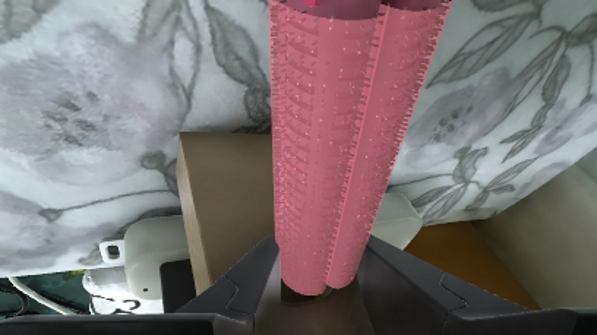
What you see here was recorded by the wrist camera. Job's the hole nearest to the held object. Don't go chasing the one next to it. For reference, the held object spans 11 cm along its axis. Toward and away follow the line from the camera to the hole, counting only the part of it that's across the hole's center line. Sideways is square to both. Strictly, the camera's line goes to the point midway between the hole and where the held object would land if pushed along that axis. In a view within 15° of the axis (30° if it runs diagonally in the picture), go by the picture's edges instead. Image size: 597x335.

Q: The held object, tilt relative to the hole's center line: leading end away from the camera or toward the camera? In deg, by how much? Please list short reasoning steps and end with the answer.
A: If it were straight, the held object would be seen about 41° from end-on
It's seen about 30° from end-on
Its back end leans 41 - 30 = 11° toward the camera, so its leading end points away from the camera
Final answer: Away, 11°

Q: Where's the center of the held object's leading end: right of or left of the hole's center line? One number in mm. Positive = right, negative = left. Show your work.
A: Leading end at (316, 260), hole at (295, 266)
Gap along the axis ≈ 6.0 mm
Pushed straight in, it lands at (310, 270)
Its miss has a component of 14.2 px right
Scale that way ≈ 2.89 px/mm
Offset = 14.2 / 2.89 = 4.9 mm
Final answer: +4.9

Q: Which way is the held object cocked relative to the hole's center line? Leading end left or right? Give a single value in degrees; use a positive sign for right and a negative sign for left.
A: +12
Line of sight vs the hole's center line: 38°
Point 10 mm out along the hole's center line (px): (305, 250)
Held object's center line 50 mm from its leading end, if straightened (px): (389, 144)
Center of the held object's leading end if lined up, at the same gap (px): (301, 257)
